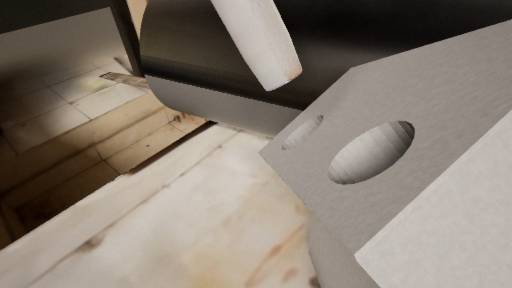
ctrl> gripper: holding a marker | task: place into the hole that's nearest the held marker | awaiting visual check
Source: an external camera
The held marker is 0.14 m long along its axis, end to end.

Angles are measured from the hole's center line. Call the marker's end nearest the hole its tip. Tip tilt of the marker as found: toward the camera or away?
As found, the tip is tilted 4° away from the camera.

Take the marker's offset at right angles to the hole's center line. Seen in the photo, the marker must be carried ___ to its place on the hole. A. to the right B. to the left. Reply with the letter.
B

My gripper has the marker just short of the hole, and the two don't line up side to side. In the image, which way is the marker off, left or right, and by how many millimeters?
Right, 6 mm

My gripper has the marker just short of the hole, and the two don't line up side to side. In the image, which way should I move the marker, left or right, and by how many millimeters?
Left, 6 mm

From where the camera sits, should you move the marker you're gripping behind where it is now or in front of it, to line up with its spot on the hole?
Behind

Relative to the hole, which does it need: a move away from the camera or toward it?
away

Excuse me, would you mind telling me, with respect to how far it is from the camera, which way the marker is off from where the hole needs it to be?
Too near the camera

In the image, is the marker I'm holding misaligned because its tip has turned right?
No

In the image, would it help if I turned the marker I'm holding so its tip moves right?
Yes

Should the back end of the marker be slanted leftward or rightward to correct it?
It should be slanted leftward.
